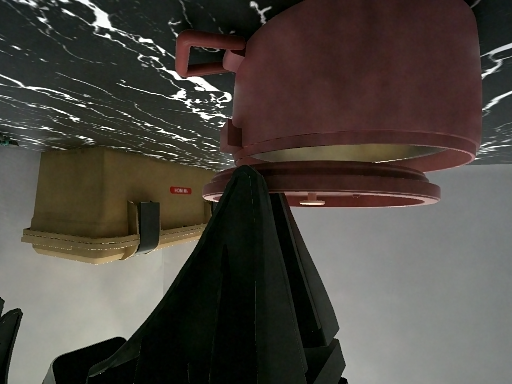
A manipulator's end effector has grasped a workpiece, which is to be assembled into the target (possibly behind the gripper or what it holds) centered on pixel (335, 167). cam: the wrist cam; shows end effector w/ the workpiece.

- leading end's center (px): (308, 183)
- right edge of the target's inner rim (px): (455, 166)
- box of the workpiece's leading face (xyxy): [212, 160, 425, 192]
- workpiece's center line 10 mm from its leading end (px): (308, 197)
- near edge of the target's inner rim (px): (346, 144)
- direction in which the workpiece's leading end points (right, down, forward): [0.03, -0.99, 0.10]
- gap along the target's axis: 11 mm
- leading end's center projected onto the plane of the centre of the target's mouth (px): (308, 167)
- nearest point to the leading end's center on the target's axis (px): (335, 183)
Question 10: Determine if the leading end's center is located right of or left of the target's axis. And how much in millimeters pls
18 mm left
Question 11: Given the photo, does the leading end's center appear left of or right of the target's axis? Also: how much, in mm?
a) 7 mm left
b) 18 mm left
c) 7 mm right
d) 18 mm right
b
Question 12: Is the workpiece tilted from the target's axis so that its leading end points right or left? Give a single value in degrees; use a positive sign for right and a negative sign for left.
-0.8
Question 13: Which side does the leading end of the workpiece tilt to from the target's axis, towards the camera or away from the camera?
away
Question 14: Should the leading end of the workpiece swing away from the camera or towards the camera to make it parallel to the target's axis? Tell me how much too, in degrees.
4.1° towards
